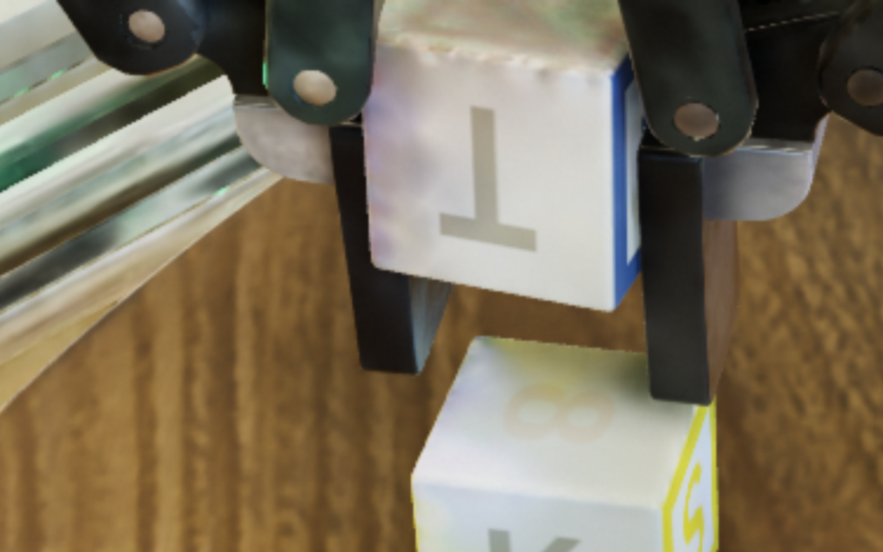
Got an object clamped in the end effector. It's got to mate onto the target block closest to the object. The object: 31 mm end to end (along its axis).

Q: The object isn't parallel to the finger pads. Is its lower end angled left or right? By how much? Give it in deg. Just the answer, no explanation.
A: 0 deg

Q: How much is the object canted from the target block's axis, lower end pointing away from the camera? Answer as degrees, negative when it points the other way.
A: 0

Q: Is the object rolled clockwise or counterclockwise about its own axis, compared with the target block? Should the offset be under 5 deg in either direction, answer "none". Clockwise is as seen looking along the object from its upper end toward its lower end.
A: clockwise

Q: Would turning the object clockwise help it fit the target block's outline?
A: No.

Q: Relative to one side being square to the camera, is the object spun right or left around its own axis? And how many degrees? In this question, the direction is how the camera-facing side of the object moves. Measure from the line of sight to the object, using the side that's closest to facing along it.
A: left, 22 deg

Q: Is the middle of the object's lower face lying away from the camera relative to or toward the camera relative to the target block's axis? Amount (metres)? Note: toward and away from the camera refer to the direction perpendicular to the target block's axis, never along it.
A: away, 0.011 m

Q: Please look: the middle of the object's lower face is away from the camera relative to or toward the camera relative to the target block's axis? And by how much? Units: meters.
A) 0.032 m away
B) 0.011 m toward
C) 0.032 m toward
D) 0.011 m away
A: D

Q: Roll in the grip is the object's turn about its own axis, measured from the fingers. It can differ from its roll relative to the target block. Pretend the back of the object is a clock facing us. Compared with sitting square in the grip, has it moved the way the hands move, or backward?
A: It has moved the way the hands move, 9°.

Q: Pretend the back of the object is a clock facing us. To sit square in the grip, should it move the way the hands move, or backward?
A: It should move backward, 9°.

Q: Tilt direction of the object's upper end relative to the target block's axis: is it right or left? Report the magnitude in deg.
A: right, 1 deg

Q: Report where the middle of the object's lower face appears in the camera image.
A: (538, 225)

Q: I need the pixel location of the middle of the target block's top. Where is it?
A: (564, 415)

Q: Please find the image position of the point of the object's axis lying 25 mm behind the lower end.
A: (532, 34)

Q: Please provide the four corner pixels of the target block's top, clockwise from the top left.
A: (472, 331), (716, 356), (664, 505), (407, 476)

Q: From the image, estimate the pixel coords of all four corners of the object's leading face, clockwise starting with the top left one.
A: (468, 138), (703, 181), (614, 318), (368, 270)

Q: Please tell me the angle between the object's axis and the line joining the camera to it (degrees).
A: 57 deg

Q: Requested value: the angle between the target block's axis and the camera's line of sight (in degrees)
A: 54 deg

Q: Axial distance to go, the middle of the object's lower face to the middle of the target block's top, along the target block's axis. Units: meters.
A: 0.019 m

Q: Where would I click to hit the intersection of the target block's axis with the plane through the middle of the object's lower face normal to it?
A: (558, 278)

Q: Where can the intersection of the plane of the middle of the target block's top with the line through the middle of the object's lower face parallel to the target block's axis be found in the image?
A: (545, 359)
